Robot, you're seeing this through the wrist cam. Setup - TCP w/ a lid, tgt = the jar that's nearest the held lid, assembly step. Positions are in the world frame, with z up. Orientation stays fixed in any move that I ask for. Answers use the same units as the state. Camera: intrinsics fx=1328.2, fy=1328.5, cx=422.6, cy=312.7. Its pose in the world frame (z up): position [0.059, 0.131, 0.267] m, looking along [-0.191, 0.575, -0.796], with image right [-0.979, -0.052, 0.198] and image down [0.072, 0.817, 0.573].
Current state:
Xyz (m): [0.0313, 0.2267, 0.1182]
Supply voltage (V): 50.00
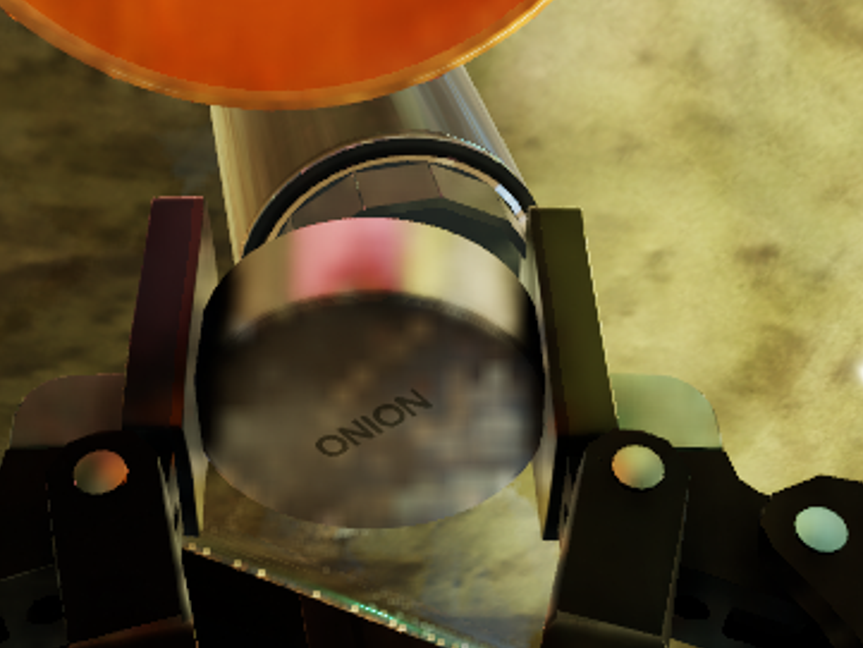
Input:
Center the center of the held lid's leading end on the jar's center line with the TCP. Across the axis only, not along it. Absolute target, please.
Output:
[0.0252, 0.2266, 0.1182]
